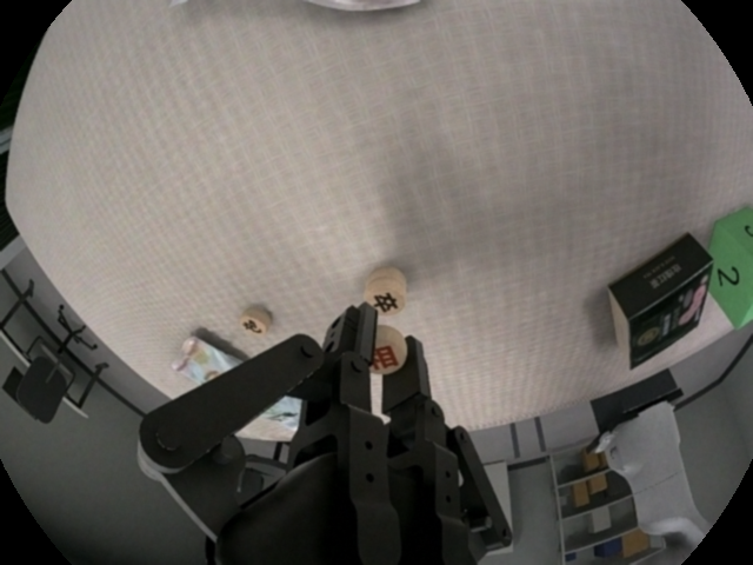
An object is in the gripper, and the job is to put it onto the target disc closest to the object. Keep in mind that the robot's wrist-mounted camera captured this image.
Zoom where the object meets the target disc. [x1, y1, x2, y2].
[290, 230, 440, 380]
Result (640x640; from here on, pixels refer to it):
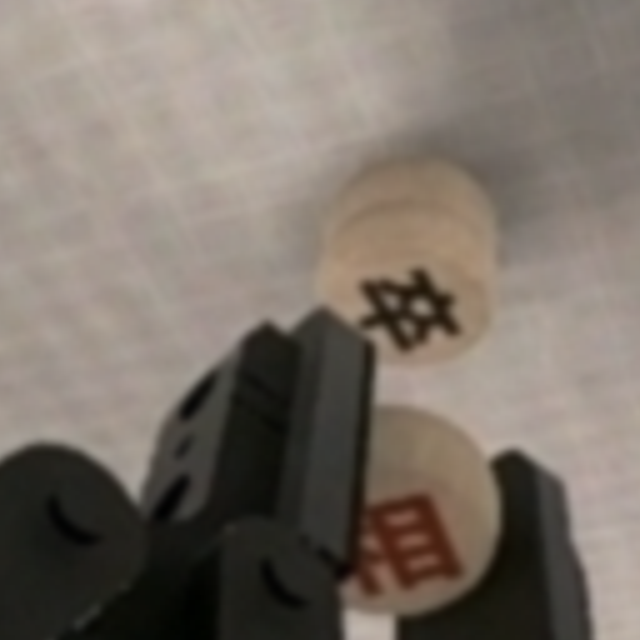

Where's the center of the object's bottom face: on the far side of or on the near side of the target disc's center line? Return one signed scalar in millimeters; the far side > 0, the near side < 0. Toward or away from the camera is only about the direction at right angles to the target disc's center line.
-4.4

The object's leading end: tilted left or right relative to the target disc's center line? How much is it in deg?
Left, 1.0°

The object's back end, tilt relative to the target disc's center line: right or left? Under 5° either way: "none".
none

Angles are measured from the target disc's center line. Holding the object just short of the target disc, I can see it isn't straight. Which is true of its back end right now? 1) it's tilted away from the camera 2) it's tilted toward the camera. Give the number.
2

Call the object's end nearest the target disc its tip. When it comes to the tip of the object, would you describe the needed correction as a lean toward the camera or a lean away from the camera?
Toward

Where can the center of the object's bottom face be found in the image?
[388, 480]

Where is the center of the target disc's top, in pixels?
[406, 312]

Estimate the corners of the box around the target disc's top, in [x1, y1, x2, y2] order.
[319, 246, 493, 371]

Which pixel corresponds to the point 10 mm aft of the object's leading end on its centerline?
[384, 542]

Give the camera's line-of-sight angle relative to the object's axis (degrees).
41.6°

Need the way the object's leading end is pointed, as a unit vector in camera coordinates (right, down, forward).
[0.05, -0.49, 0.87]

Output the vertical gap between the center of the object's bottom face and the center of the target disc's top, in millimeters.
31.6 mm

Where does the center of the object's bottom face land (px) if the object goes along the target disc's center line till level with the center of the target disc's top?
[403, 288]

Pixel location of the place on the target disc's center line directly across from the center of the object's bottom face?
[390, 503]

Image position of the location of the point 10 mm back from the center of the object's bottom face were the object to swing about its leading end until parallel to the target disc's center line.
[381, 553]
